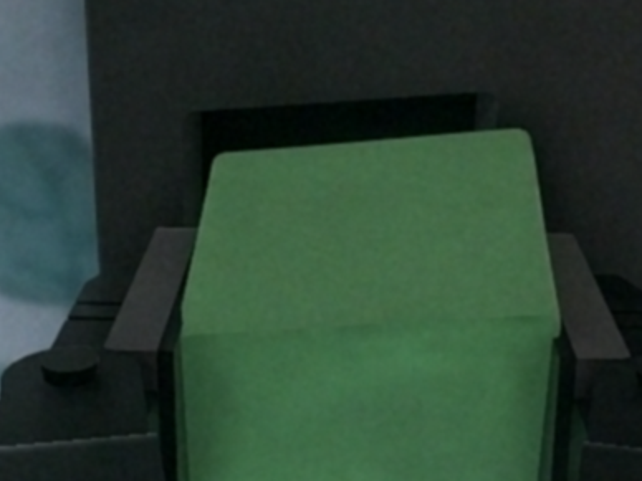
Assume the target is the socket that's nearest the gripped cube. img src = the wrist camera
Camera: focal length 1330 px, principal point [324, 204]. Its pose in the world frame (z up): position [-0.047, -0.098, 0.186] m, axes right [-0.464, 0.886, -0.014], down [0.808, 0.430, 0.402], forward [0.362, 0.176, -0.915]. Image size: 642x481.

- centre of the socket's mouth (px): [336, 234]
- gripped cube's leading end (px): [369, 260]
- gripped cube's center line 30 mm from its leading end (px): [371, 410]
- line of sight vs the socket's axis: 25°
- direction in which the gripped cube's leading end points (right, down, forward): [0.02, -0.49, 0.87]
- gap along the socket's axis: 3.1 mm
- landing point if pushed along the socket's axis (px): [368, 250]
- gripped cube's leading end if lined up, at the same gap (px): [335, 244]
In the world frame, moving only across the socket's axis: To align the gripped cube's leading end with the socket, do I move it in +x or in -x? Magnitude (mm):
0.0 mm
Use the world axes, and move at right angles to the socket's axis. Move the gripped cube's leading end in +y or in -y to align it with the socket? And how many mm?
-y, 4.7 mm
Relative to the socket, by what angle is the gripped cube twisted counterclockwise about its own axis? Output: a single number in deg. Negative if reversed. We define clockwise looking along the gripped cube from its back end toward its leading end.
1
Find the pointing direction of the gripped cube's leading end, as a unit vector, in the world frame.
[-0.09, -0.04, -0.99]
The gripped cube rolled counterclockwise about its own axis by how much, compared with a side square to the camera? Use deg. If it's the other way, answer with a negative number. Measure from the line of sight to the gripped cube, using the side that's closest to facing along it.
-1
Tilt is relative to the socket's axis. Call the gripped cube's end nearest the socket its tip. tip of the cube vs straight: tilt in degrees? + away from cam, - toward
-6°
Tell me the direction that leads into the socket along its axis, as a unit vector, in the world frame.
[0.00, 0.00, -1.00]
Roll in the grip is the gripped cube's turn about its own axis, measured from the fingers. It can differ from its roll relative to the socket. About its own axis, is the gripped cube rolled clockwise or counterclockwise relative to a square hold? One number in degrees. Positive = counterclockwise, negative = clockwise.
1
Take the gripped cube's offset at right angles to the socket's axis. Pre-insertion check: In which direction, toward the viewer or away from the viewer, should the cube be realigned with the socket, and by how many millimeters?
Toward the viewer, 2.3 mm
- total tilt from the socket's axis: 6°
